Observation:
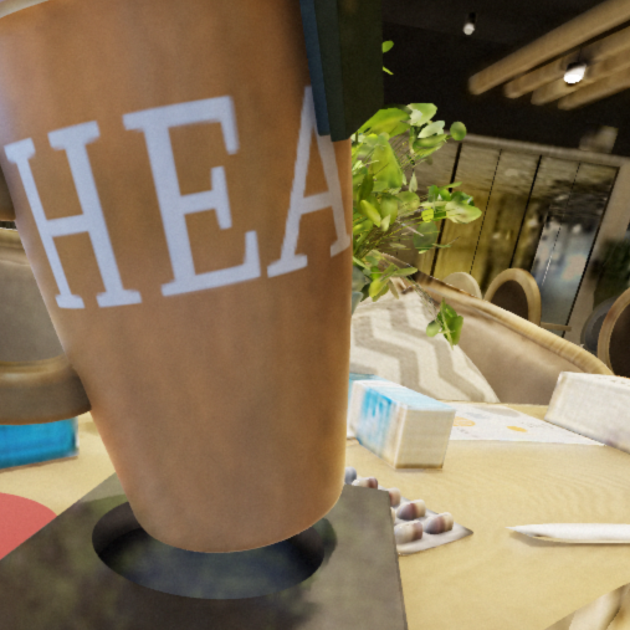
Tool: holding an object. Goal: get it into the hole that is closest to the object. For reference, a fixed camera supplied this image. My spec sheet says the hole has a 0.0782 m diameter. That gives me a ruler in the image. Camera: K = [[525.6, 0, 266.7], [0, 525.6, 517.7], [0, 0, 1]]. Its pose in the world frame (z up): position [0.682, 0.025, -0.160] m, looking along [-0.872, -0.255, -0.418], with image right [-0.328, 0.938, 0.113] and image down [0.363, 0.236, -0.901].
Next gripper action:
Swing the object's tail end 14° to the right and 8° away from the viewer, pivoting on its lower end. Shift the object 8.6 mm to the left and 15.6 mm toward the viewer. Then guide it straight in.

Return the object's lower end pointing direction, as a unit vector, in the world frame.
[-0.22, 0.18, -0.96]

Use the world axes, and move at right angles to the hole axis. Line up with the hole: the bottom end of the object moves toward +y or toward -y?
-y

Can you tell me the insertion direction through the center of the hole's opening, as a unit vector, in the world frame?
[0.00, 0.00, -1.00]
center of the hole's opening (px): (211, 534)
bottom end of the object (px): (239, 492)
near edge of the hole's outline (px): (202, 598)
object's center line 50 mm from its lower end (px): (214, 355)
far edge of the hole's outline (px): (217, 491)
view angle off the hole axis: 63°
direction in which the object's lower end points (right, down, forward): [0.13, 0.83, 0.55]
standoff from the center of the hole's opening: 10.2 mm
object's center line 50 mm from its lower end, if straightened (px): (254, 350)
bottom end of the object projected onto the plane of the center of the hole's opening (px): (237, 517)
